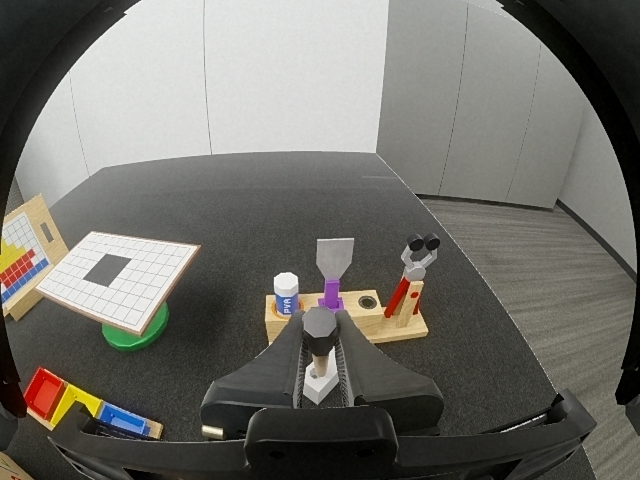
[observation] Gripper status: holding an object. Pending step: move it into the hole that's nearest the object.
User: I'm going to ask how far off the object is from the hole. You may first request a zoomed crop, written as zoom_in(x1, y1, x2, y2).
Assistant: zoom_in(250, 310, 350, 410)
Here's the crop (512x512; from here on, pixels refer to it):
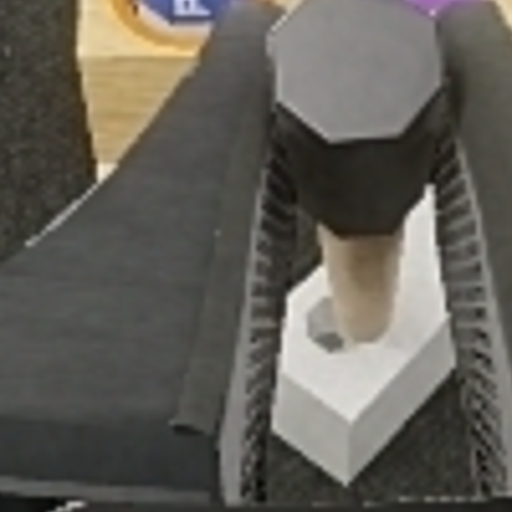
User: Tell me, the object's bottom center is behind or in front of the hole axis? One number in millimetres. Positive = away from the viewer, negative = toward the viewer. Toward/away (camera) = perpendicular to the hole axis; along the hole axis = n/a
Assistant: -2.6
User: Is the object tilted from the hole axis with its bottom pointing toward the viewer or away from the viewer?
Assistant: Away
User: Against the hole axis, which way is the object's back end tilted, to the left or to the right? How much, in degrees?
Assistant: 1° left
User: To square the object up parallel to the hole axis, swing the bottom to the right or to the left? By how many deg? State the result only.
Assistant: 1° left
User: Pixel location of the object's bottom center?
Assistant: [364, 317]
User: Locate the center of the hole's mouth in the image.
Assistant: [338, 323]
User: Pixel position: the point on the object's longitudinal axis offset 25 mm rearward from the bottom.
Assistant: [363, 301]
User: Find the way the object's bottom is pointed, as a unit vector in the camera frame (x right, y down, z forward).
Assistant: [0.01, 0.56, 0.83]
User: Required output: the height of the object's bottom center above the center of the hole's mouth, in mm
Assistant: 8.1
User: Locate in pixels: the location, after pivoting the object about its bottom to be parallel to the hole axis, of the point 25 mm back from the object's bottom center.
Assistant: [369, 251]
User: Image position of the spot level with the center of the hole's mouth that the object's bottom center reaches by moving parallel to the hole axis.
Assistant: [362, 336]
